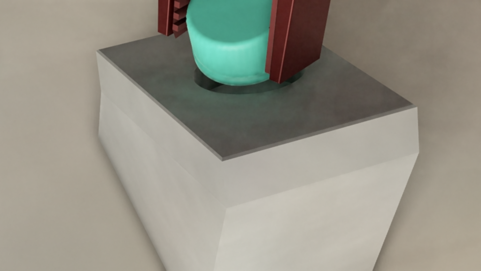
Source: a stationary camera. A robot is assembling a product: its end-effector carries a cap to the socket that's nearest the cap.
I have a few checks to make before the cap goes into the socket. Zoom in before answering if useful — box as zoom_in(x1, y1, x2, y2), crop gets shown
zoom_in(130, 0, 330, 200)
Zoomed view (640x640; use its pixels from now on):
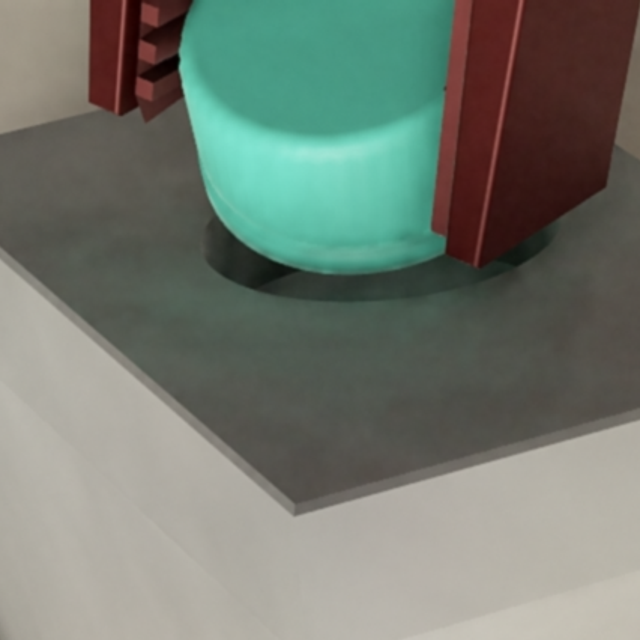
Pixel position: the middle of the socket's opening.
[381, 228]
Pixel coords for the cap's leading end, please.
[371, 144]
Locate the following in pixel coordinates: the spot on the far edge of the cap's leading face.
[352, 22]
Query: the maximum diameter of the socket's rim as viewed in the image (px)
362
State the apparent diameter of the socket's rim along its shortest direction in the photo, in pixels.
139
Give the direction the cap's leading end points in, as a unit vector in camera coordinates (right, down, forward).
[0.16, 0.63, 0.76]
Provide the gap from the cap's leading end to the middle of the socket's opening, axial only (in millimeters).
9.1
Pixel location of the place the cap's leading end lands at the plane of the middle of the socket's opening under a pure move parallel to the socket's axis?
[378, 230]
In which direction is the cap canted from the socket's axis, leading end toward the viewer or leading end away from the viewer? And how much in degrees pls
25.4° away
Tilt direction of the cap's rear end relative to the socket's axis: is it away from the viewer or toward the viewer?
Toward
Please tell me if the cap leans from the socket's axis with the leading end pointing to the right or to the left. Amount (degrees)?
5.7° right
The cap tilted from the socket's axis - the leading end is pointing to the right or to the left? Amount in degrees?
5.7° right
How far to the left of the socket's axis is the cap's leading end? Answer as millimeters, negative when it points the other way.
0.2
